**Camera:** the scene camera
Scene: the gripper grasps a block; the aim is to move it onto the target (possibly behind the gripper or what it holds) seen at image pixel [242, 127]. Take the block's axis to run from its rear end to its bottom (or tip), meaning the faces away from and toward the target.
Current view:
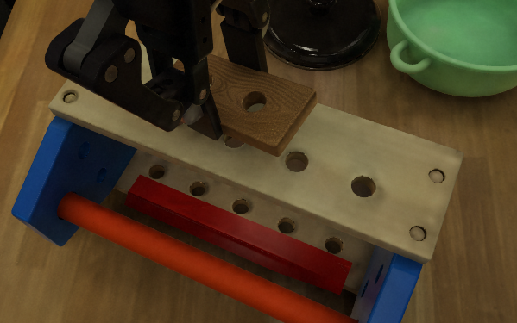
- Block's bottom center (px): (231, 103)
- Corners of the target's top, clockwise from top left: (102, 29), (466, 151), (432, 261), (45, 106)
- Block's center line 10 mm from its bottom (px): (227, 91)
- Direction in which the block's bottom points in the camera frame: [0.27, 0.48, 0.83]
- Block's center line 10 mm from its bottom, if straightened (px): (231, 92)
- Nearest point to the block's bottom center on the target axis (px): (240, 105)
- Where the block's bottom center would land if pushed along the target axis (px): (233, 124)
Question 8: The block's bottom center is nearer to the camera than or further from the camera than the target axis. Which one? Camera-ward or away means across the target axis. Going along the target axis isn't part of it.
Further
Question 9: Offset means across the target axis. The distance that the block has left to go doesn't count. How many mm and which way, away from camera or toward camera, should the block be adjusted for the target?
2.3 mm toward the camera.
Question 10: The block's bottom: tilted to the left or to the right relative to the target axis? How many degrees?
11° right
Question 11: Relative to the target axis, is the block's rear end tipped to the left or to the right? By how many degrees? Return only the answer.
11° left
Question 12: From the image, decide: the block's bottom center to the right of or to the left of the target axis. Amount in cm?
0.49 cm left
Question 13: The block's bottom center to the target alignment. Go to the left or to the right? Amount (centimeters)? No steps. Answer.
0.49 cm right
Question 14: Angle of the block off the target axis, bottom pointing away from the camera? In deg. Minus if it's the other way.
-6
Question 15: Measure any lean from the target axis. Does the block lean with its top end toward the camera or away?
away
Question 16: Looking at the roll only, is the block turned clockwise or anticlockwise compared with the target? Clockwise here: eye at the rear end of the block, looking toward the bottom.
Clockwise
